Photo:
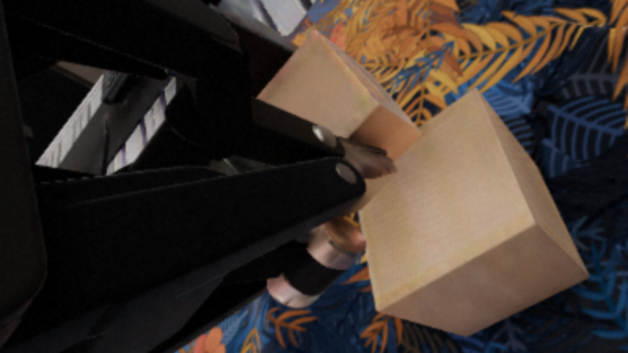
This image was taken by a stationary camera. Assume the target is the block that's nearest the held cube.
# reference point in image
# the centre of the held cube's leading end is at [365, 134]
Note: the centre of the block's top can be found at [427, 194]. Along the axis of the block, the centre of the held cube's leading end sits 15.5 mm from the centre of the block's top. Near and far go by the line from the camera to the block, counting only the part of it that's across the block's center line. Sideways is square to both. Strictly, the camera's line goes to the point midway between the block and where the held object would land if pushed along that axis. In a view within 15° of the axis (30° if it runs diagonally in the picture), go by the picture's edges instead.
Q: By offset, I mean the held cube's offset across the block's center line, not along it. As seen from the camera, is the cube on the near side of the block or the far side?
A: far
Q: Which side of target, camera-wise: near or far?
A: Far.
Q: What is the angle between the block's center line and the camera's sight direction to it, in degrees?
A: 45°
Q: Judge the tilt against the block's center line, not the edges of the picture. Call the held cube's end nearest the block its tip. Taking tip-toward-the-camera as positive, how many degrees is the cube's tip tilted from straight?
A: -24 degrees
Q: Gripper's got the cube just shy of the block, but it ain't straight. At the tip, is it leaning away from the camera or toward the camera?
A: Away
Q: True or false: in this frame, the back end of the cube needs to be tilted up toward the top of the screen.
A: True
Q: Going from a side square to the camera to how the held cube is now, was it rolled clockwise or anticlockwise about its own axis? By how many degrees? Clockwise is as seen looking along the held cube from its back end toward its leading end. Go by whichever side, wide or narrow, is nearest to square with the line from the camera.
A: Clockwise, 22°
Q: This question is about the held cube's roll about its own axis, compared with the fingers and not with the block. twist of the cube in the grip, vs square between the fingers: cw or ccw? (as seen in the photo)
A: ccw
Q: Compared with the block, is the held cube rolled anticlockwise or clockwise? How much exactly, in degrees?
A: Anticlockwise, 14°
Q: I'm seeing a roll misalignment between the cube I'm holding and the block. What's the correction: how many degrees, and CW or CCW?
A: 14° CW
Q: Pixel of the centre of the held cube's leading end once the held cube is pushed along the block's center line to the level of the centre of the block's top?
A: [395, 156]
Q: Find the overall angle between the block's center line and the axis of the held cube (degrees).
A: 24°
